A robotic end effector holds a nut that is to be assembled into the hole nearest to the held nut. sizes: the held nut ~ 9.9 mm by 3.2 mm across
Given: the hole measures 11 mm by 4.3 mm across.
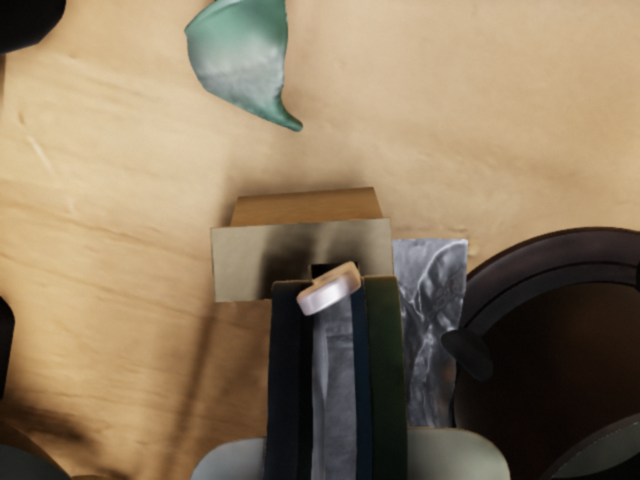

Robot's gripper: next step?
Turn the nut 25 deg clockwise, as seen from its back end. Then slide it straight in.

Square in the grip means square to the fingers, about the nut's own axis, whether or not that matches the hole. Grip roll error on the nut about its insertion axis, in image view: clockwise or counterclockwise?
counterclockwise

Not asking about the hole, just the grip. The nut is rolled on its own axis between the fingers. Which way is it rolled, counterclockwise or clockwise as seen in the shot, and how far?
Counterclockwise, 25°

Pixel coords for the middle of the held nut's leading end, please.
(333, 279)

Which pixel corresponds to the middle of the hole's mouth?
(333, 273)

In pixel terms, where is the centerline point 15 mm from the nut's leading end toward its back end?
(329, 288)

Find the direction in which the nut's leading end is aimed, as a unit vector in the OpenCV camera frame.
[0.05, -0.04, 1.00]

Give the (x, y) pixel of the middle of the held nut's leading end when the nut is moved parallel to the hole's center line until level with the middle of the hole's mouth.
(334, 271)
